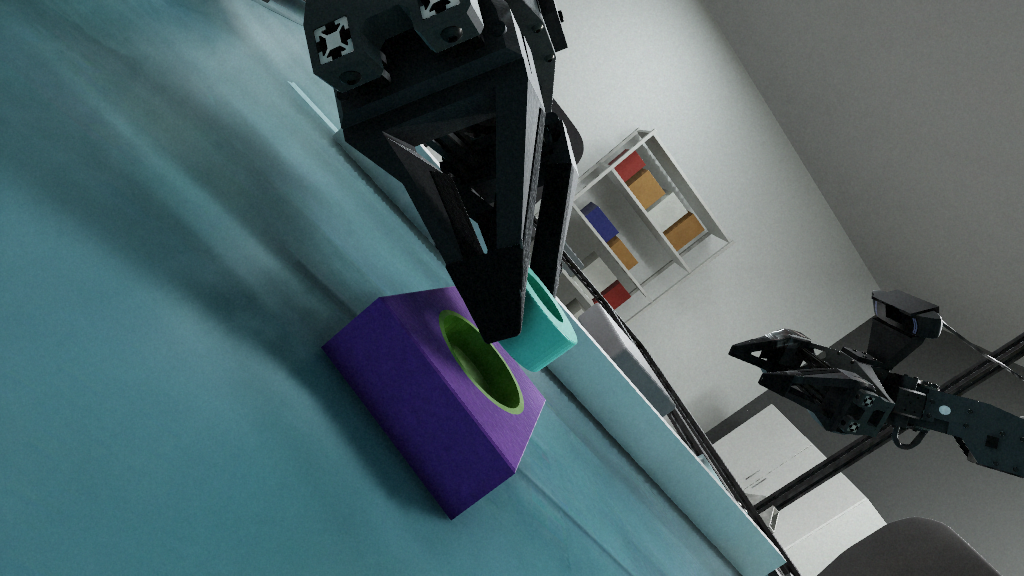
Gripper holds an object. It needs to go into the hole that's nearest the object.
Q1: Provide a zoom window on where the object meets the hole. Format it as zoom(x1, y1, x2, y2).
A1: zoom(400, 250, 600, 450)
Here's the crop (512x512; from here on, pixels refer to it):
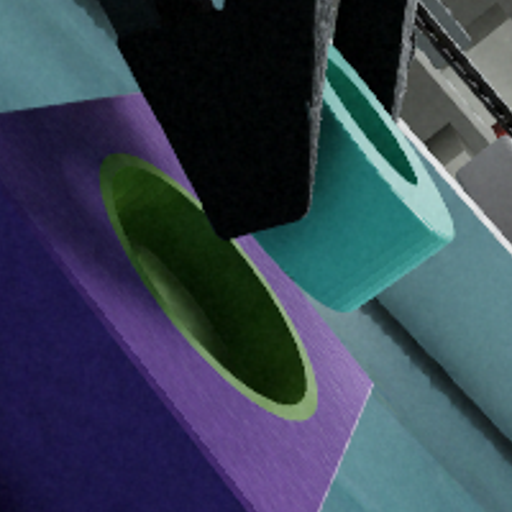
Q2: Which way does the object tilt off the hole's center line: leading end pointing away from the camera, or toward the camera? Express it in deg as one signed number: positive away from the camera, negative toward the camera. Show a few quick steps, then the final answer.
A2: Leading end at (267, 193)
10 mm back along its center line: (320, 154)
If it were straight, that would be at (318, 152)
The difference has a component of 0.2 px toward the camera
At about 1.2 px/mm, that's 0.2 / 1.2 = 0.2 mm
Its rear end leans asin(0.2 / 10) = 1° that way, so its leading end points away from the camera
Final answer: 1
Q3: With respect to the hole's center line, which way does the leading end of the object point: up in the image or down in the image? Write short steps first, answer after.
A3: Leading end at (267, 193)
10 mm back along its center line: (320, 154)
If it were straight, that would be at (318, 152)
The difference has a component of 2.7 px down in the image
At about 6.74 px/mm, that's 2.7 / 6.74 = 0.4 mm
Its rear end leans asin(0.4 / 10) = 2° that way, so its leading end points up in the image
Final answer: Up
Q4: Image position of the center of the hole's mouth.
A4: (212, 281)
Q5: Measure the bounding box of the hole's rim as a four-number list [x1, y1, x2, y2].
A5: [112, 166, 306, 404]
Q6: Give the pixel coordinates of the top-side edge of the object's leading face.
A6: (182, 78)
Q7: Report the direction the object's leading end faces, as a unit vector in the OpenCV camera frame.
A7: [-0.78, 0.59, 0.19]
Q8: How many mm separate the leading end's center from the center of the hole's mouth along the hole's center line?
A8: 15.3 mm
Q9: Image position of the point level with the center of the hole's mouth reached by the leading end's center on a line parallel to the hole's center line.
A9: (190, 255)
